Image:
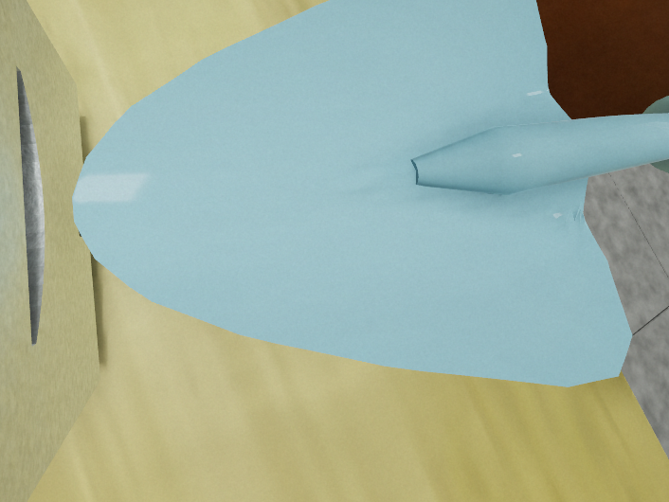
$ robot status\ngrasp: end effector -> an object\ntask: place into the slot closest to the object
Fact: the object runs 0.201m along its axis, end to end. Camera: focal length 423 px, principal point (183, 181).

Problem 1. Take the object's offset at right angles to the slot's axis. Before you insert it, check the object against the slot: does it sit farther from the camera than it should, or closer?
Closer
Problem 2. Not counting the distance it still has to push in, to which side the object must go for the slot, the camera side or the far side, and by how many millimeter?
To the far side, 2.6 mm.
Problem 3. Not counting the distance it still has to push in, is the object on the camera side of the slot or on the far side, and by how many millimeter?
On the camera side, 2.6 mm.
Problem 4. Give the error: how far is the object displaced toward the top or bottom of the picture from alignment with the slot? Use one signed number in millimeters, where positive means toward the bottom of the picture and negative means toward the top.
+2.2 mm
